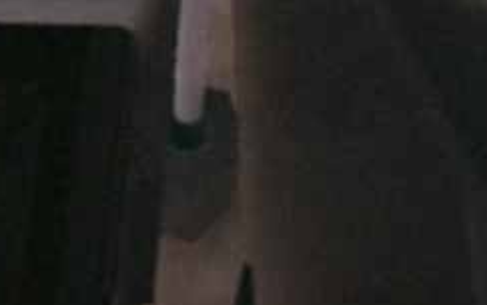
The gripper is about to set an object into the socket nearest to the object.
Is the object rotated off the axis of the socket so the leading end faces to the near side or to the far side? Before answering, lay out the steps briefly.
If it were straight, the object would be seen about 25° from end-on
It's seen about 35° from end-on
Its tail end leans 35 - 25 = 10° to the far side, so its leading end points to the near side
Answer: Near side

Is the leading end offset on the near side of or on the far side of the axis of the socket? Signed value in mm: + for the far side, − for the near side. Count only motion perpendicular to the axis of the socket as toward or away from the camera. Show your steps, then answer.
Leading end at (187, 117), socket at (187, 130)
Gap along the axis ≈ 3.1 mm
Pushed straight in, it lands at (186, 123)
Its miss has a component of 7.0 px to the far side
Scale that way ≈ 3.92 px/mm
Offset = 7.0 / 3.92 = 1.8 mm
Answer: 1.8

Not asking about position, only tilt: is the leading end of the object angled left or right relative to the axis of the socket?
Right
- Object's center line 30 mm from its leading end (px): (194, 32)
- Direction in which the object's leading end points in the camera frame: [-0.02, 0.64, 0.77]
